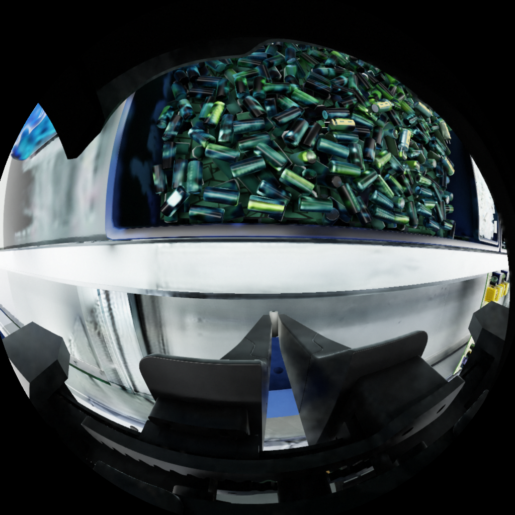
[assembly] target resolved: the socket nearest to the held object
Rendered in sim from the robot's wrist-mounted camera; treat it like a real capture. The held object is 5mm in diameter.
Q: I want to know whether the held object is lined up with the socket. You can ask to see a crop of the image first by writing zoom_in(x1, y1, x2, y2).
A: zoom_in(230, 310, 330, 410)
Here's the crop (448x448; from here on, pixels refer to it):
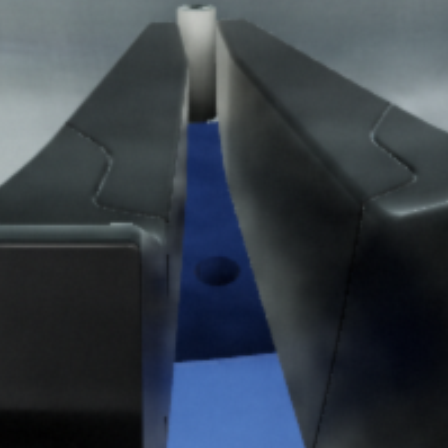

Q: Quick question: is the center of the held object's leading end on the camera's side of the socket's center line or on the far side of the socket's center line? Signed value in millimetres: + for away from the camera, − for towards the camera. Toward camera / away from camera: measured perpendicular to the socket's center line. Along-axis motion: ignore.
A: -0.5

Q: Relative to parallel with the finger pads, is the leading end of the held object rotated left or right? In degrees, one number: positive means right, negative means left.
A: 0

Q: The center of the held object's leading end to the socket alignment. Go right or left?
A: right

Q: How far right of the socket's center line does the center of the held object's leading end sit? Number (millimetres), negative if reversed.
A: -2.7

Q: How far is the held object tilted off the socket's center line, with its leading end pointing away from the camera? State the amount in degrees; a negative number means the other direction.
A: -15

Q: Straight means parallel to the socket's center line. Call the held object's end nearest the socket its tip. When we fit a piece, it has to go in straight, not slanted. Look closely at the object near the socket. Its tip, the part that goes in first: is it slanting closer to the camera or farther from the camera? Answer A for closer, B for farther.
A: A

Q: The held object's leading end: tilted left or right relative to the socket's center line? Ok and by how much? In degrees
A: 0°
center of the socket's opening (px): (217, 270)
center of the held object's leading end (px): (198, 117)
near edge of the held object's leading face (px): (197, 122)
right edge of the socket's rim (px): (240, 270)
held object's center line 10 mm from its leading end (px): (197, 44)
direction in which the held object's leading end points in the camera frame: [0.03, 0.99, -0.13]
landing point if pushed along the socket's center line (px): (198, 273)
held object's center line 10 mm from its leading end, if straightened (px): (197, 51)
